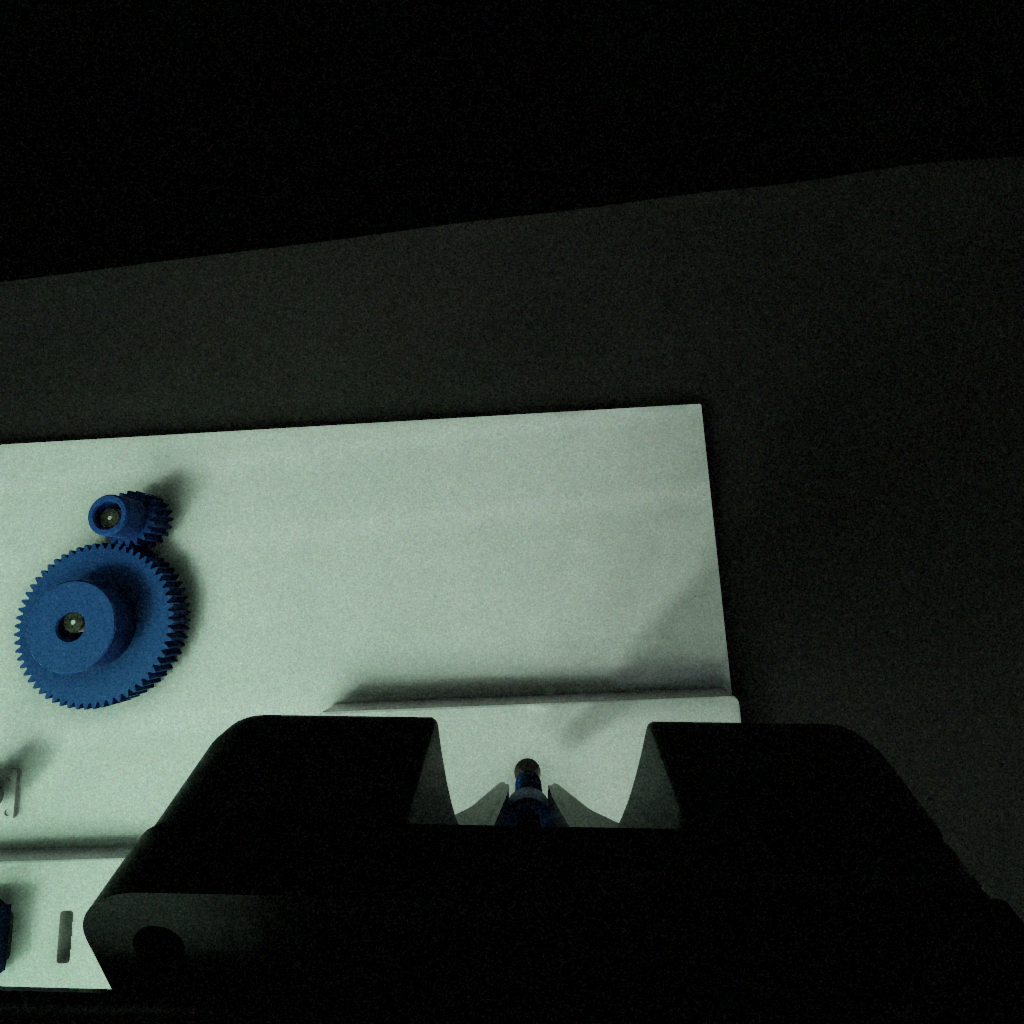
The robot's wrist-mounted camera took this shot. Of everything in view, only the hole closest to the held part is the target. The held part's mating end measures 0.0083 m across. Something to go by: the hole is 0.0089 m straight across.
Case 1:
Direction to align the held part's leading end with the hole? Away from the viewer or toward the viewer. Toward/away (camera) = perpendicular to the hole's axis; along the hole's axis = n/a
Away
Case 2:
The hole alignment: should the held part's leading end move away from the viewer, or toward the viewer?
Away
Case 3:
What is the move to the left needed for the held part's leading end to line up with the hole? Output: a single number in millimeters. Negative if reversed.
+0.3
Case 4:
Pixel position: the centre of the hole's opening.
(527, 772)
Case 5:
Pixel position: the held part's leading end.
(528, 783)
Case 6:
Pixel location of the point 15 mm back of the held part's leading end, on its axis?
(527, 802)
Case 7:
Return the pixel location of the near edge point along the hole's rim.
(528, 758)
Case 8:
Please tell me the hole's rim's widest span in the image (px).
28 px
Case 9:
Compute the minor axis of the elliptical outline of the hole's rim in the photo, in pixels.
26 px
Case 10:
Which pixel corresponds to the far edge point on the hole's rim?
(527, 786)
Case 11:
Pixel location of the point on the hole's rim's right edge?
(540, 773)
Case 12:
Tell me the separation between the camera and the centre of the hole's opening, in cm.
20.4 cm
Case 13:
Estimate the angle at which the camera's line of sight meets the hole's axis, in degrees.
18°
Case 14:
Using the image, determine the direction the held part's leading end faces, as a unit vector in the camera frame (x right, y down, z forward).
[0.04, 0.15, 0.99]
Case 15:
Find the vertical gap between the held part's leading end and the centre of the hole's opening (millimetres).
17.6 mm
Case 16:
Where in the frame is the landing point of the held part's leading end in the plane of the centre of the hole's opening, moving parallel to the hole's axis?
(528, 765)
